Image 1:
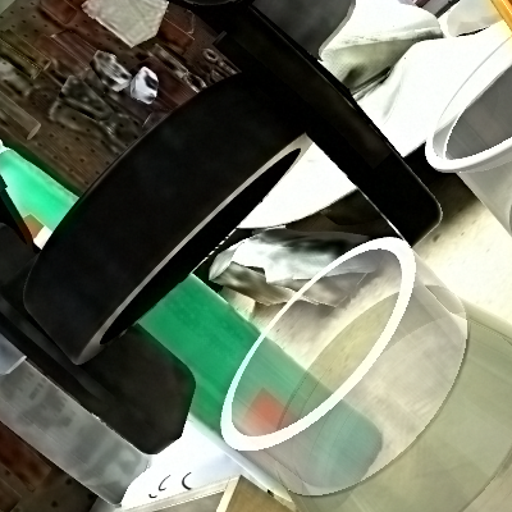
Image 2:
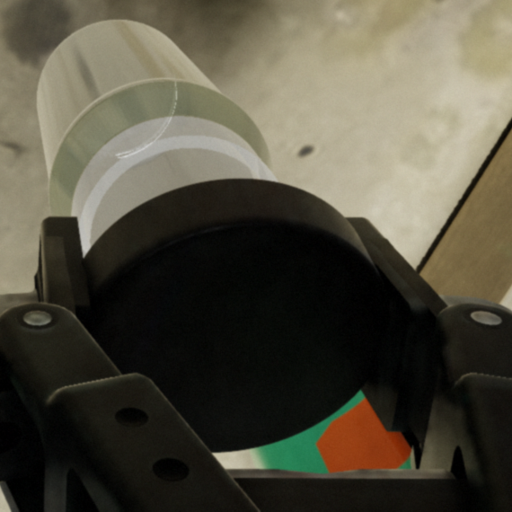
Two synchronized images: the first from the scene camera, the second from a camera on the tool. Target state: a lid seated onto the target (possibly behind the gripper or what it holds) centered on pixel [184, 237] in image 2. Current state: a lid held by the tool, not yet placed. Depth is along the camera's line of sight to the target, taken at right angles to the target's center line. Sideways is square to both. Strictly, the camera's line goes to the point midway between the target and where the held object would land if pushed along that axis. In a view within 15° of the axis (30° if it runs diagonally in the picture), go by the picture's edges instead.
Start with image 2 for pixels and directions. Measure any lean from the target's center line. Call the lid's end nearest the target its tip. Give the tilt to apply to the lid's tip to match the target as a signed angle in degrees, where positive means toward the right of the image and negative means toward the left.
-6.4°
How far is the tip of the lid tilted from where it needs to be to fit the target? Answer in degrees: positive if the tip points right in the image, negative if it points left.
+6.4°
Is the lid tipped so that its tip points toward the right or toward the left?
Its tip points toward the right.
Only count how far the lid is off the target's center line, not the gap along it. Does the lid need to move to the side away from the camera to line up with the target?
No
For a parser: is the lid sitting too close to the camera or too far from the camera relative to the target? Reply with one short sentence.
It is too far from the camera.
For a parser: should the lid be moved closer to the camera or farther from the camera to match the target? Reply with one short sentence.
It should be moved closer to the camera.
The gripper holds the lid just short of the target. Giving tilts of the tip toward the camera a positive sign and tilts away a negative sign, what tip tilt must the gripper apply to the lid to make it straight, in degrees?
-11.2°
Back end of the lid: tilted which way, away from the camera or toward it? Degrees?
Away from the camera, 11.2°
